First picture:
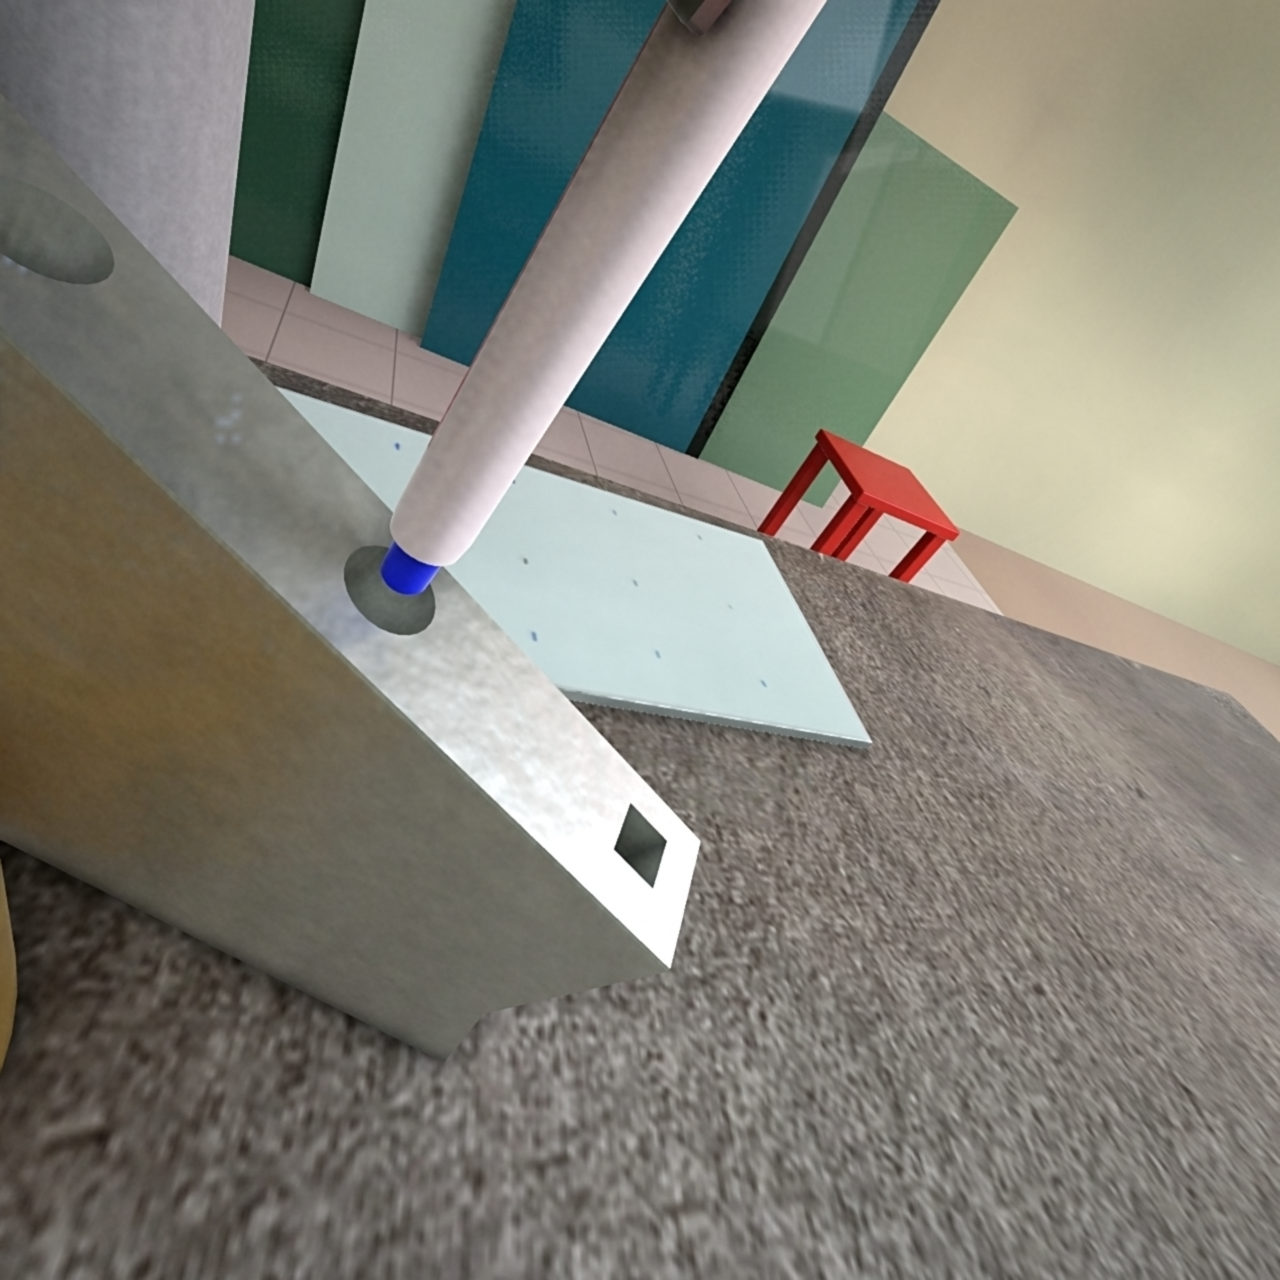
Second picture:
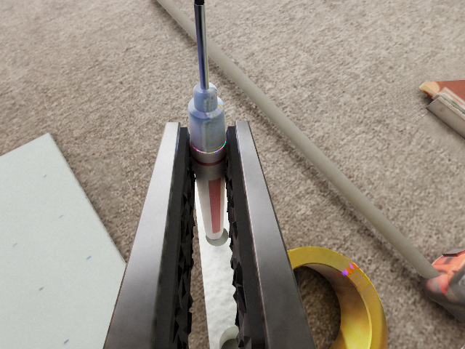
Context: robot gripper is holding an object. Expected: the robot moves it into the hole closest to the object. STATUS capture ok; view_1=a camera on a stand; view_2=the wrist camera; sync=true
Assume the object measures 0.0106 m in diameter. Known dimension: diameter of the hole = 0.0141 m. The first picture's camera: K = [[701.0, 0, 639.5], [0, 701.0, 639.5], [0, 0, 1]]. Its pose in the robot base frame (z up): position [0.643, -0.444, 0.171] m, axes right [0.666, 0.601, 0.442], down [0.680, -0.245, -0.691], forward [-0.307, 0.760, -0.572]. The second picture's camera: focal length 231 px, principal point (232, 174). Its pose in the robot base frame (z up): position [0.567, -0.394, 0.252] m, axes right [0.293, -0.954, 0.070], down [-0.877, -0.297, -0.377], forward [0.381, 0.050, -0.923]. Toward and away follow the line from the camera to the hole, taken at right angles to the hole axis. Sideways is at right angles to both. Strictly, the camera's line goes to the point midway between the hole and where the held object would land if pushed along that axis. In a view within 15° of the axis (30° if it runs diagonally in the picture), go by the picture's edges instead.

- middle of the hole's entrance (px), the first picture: (392, 589)
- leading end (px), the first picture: (401, 579)
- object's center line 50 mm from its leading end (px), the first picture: (593, 256)
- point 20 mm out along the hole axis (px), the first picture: (481, 515)
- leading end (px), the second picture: (214, 235)
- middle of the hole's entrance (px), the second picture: (217, 235)
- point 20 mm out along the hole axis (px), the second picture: (216, 216)
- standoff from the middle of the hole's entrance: 1.1 mm
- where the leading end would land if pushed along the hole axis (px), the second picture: (214, 236)
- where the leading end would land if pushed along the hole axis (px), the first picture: (397, 583)

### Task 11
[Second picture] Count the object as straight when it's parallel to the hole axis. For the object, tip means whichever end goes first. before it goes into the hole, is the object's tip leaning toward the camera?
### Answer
no

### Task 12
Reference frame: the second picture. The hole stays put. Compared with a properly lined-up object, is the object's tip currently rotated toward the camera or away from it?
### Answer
The tip is rotated 14° away from the camera.

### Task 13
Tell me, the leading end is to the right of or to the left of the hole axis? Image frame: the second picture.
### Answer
left

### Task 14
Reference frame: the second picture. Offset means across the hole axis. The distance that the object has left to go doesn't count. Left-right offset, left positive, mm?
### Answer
1.6 mm

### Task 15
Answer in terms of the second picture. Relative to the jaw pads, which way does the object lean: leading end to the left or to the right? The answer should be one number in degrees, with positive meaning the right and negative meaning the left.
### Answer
0

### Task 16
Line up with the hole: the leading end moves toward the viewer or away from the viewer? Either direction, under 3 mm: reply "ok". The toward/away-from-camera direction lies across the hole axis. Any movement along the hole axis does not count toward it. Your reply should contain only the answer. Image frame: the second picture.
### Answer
ok

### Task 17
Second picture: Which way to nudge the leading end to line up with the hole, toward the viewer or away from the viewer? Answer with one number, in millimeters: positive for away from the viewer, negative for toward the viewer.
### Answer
0.3

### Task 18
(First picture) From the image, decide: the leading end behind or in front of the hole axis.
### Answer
behind

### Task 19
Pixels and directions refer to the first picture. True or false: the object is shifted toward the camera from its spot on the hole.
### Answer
False
